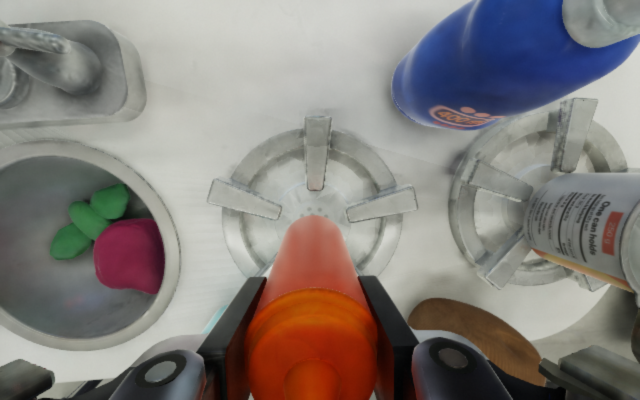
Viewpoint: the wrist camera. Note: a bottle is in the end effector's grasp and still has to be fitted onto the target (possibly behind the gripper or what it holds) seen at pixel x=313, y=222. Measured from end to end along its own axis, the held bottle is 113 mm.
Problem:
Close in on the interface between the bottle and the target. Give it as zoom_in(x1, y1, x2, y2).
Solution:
zoom_in(170, 70, 500, 400)
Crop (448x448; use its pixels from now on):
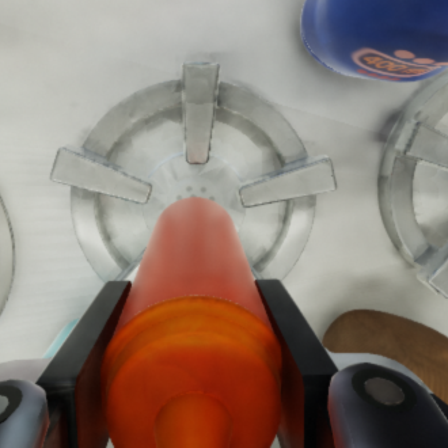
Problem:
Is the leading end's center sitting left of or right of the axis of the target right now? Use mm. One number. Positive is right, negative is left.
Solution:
0
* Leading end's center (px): (194, 236)
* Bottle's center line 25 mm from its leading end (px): (194, 258)
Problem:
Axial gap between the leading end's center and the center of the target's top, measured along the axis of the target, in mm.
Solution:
Can't tell exactly when looking along the axis: roughly 18 to 36 mm. A look from the side would help.
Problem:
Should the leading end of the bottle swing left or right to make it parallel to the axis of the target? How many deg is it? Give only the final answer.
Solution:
1 degree left
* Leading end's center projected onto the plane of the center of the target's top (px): (194, 216)
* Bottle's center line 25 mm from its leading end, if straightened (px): (195, 260)
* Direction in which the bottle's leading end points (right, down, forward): [-0.02, -0.13, 0.99]
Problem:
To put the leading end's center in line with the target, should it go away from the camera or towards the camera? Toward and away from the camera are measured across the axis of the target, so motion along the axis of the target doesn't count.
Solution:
Towards
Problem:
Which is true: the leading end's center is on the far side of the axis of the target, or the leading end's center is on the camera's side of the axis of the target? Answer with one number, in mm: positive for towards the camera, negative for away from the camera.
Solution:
-5
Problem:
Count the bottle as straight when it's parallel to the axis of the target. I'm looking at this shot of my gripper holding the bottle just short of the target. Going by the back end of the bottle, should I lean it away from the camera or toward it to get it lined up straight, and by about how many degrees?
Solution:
Away from the camera, 2°
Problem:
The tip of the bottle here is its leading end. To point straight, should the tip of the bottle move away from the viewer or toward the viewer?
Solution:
toward
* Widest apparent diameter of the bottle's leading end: 82 px
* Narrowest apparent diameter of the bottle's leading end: 79 px
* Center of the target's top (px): (194, 206)
